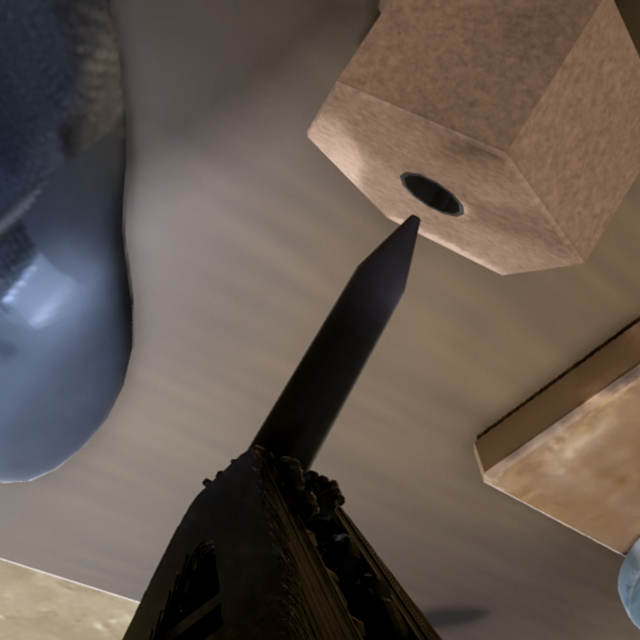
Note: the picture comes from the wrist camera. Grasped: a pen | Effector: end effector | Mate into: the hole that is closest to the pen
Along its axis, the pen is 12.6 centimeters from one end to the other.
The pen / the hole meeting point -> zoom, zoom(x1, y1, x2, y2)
zoom(250, 160, 550, 460)
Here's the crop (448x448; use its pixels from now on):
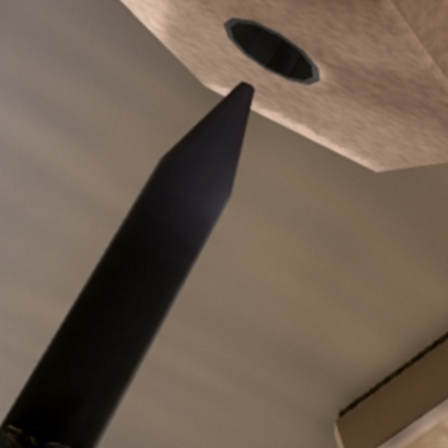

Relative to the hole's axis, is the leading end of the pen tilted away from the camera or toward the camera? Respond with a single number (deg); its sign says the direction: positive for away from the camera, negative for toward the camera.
8

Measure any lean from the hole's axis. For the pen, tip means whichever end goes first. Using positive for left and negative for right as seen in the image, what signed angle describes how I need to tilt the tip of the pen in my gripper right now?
-3°

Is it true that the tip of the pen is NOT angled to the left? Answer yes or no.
no

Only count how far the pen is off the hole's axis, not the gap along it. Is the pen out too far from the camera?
No

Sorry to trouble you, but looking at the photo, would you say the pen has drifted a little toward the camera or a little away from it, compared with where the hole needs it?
toward
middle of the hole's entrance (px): (271, 52)
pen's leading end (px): (247, 86)
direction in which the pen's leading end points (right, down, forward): [0.49, -0.84, 0.23]
